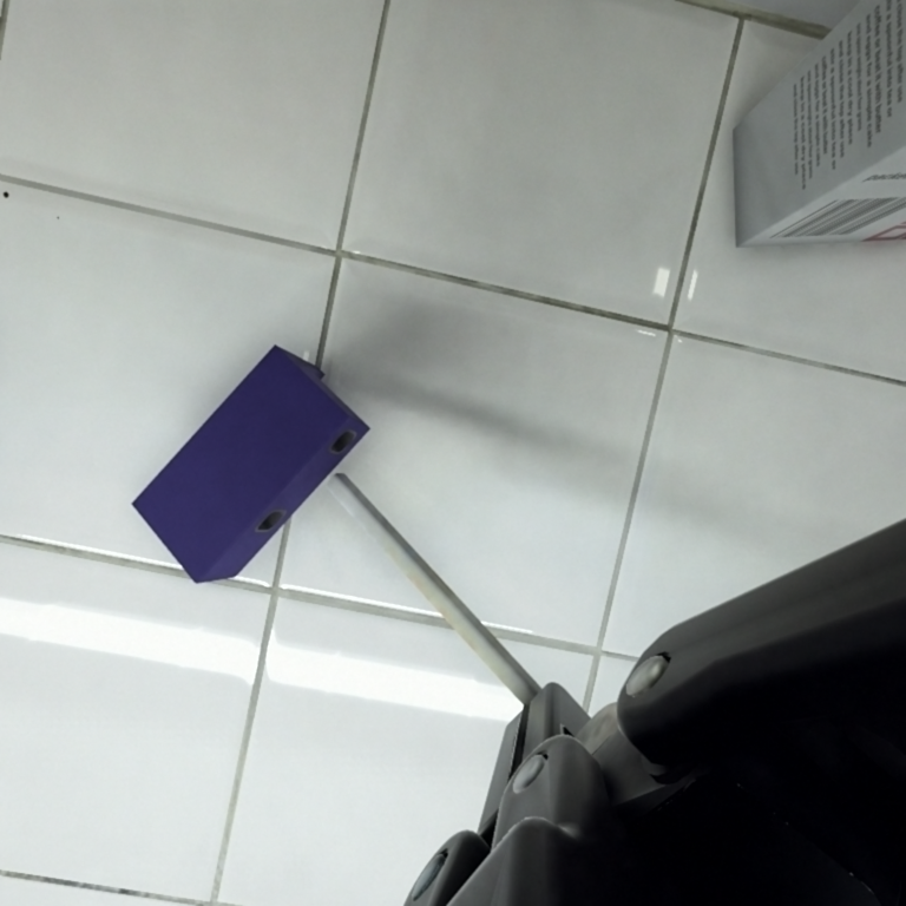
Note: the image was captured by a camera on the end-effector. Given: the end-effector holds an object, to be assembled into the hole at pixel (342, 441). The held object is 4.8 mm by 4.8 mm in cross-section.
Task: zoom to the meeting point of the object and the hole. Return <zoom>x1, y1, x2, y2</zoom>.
<zoom>270, 390, 430, 550</zoom>
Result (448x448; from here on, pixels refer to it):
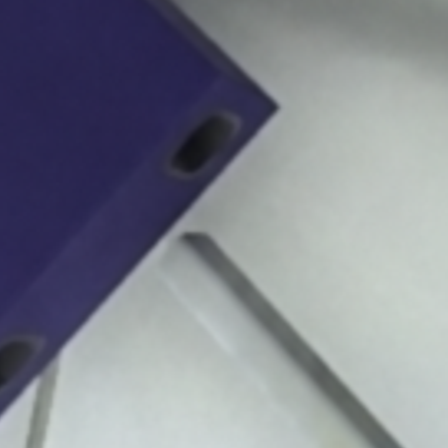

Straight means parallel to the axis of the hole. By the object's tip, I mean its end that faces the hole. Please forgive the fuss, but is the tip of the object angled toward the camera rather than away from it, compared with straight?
No

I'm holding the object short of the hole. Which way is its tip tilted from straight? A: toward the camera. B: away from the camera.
B

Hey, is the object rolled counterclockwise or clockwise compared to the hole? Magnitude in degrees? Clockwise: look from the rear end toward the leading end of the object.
Unclear from this view: probably between 5.0 degrees counterclockwise and 34.0 degrees counterclockwise. I'd look again from closer, or from another side.

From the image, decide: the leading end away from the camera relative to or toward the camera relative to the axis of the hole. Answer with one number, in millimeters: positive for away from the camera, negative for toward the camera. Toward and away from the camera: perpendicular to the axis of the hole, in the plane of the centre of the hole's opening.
8

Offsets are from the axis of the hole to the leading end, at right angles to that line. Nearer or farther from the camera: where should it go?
nearer

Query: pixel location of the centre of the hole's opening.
[203, 144]

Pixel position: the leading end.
[182, 252]

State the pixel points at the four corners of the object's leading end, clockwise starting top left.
[179, 232], [213, 232], [185, 272], [150, 273]

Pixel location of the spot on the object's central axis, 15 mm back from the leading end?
[286, 368]

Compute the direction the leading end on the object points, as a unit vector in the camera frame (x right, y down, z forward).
[-0.69, -0.64, 0.35]

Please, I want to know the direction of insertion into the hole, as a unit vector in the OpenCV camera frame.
[-0.71, -0.66, 0.24]

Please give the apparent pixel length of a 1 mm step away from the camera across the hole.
4.9

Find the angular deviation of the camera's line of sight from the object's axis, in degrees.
61.9 degrees

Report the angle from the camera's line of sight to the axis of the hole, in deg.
65.7 degrees

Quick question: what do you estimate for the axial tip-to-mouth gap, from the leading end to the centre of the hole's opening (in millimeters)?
3 mm

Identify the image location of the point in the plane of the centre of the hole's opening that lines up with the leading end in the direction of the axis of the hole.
[163, 232]

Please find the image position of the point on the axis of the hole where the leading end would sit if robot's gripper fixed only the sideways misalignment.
[223, 165]
